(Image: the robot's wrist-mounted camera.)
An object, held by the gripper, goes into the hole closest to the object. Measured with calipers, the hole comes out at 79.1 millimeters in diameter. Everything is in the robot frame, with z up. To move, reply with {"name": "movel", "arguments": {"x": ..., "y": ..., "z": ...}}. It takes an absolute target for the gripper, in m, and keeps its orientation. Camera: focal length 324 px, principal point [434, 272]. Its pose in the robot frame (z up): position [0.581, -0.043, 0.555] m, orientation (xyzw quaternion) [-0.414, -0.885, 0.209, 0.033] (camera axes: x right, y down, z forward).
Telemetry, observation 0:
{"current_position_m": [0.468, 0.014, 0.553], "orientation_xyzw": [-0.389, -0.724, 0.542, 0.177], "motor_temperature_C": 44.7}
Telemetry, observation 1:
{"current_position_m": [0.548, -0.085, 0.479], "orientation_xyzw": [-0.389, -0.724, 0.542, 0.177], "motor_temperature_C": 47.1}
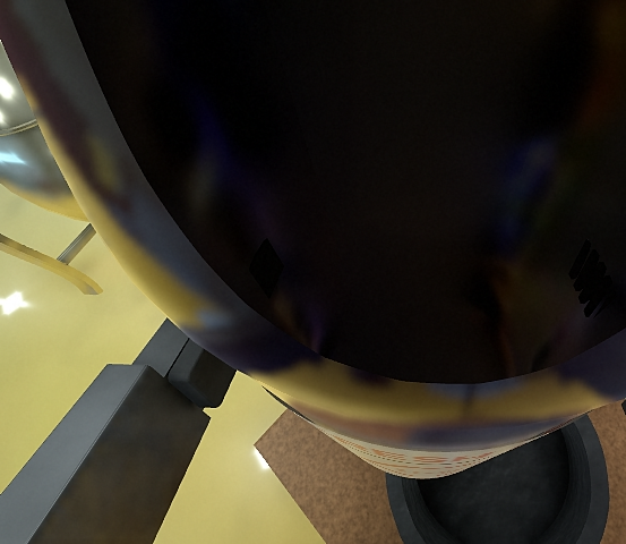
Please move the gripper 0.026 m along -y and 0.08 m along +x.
{"name": "movel", "arguments": {"x": 0.628, "y": -0.111, "z": 0.479}}

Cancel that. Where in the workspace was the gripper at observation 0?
[0.468, 0.014, 0.553]
